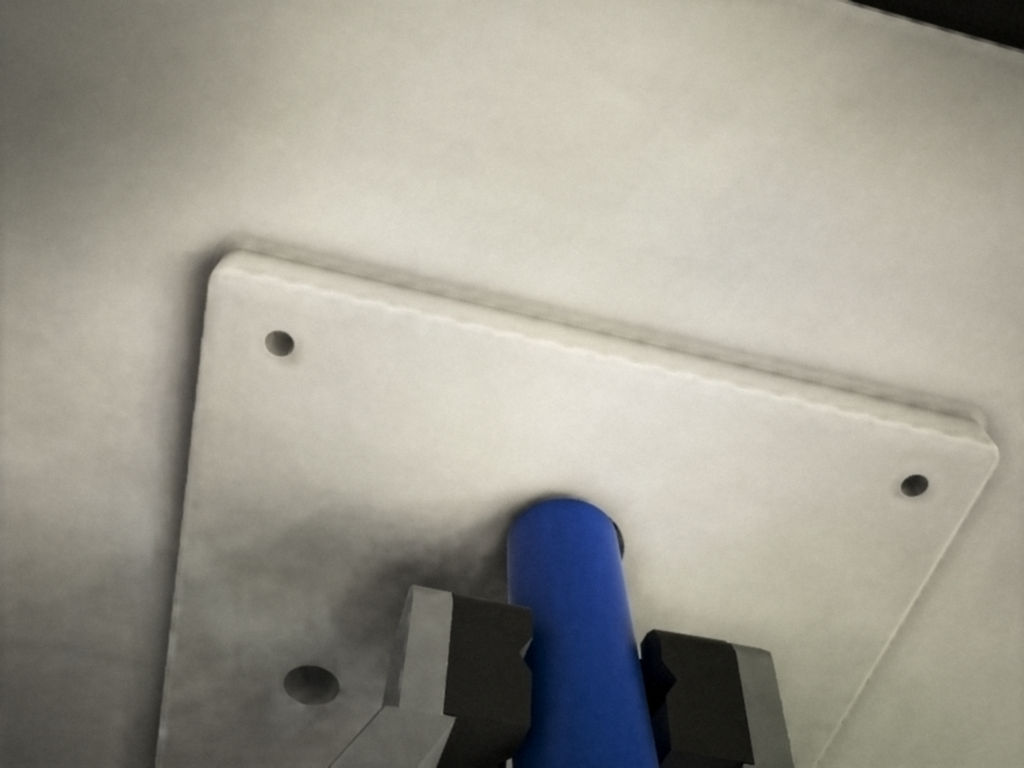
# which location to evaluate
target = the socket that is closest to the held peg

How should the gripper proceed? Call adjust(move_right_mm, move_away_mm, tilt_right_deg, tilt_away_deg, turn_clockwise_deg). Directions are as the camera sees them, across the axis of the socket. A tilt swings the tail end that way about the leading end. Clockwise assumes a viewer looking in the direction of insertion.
adjust(0.4, 3.0, -2, 0, 0)
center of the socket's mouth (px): (565, 550)
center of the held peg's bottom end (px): (561, 541)
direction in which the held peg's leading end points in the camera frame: [-0.02, -0.49, 0.87]
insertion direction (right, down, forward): [0.01, -0.49, 0.87]
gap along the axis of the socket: 1.6 mm
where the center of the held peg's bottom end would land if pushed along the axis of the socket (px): (561, 534)
